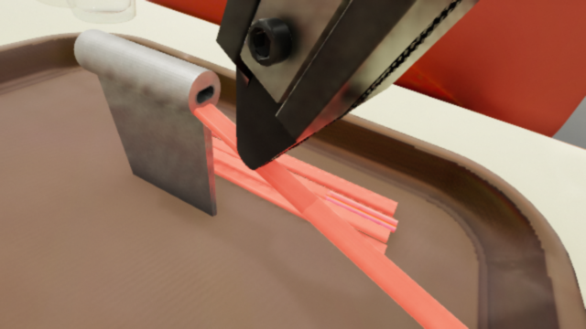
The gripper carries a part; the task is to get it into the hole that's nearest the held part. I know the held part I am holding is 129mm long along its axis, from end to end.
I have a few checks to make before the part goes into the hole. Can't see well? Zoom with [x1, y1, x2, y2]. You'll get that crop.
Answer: [160, 60, 260, 160]
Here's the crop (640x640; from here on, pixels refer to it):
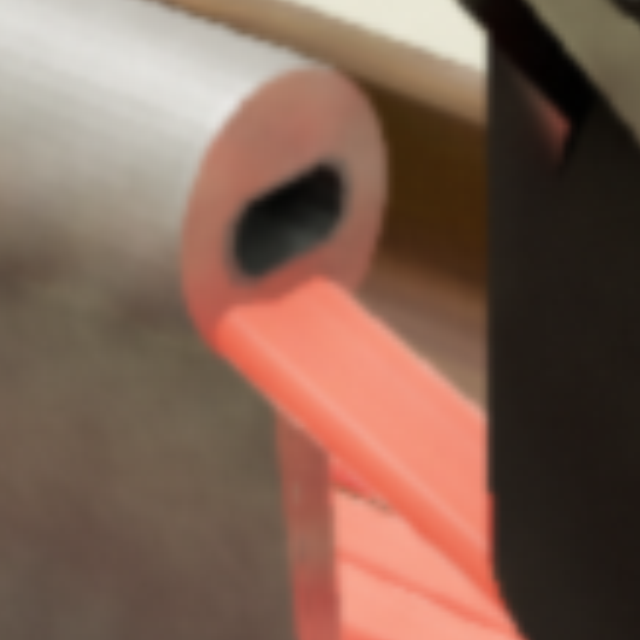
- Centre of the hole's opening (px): x=290, y=220
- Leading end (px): x=276, y=316
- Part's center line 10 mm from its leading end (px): x=415, y=441
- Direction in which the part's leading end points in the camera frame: [-0.71, -0.61, 0.34]
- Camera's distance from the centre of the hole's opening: 9.2 cm
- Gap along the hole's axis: 1.6 mm
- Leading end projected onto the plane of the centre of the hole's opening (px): x=249, y=305
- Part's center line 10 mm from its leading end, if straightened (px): x=457, y=391
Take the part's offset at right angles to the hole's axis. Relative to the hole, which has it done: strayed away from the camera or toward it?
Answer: toward
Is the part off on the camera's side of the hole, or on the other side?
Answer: the camera's side
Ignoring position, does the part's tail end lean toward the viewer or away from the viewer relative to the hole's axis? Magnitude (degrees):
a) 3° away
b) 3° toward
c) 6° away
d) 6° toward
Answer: d
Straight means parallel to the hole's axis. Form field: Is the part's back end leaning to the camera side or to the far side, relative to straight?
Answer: The back end leans 6° to the camera side.
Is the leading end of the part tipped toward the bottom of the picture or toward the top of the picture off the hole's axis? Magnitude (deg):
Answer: Up, 16°
